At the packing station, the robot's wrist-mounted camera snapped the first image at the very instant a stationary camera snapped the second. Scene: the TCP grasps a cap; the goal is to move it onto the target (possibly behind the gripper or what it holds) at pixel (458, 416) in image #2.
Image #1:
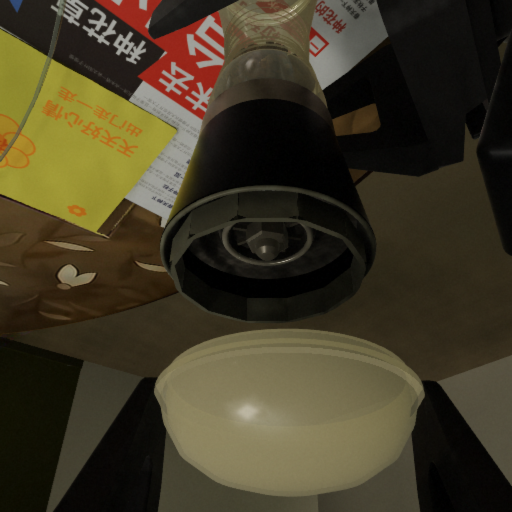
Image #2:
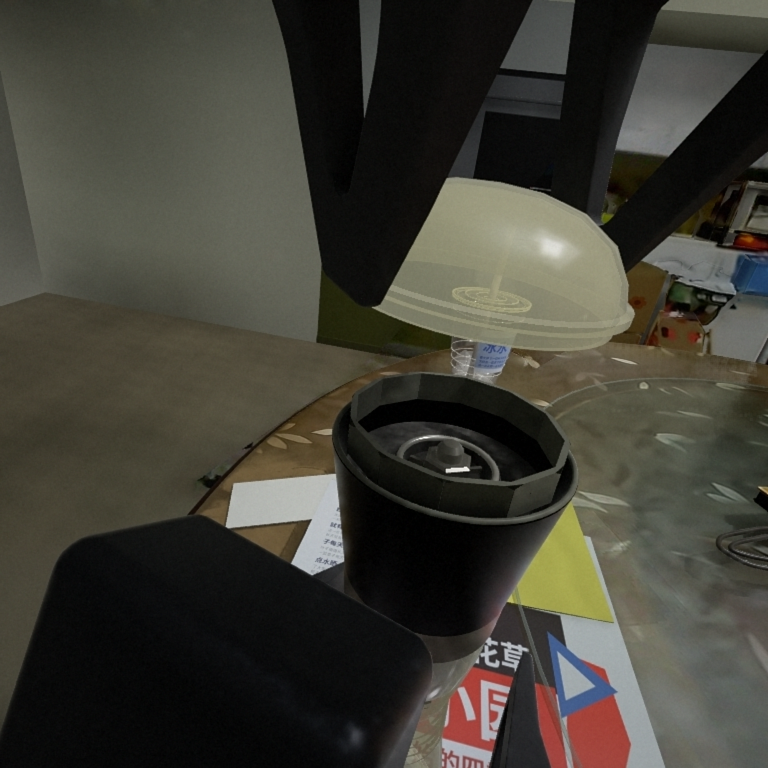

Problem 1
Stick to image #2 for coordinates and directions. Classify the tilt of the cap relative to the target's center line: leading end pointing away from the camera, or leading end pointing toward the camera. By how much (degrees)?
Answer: away, 2°
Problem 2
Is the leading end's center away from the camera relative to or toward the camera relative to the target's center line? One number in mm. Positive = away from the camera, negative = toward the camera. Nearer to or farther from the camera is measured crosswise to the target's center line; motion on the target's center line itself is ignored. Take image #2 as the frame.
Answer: -3.5
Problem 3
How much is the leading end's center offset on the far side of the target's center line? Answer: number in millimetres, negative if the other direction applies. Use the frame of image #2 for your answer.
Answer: -3.5
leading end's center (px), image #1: (286, 388)
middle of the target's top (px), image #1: (267, 279)
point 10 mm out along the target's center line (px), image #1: (267, 312)
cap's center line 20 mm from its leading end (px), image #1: (288, 485)
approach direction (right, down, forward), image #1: [0.01, -0.81, 0.58]
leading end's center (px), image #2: (471, 294)
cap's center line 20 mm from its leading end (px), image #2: (499, 188)
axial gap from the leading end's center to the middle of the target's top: 29.6 mm
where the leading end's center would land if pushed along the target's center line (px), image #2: (445, 421)
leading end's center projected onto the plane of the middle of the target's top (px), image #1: (283, 277)
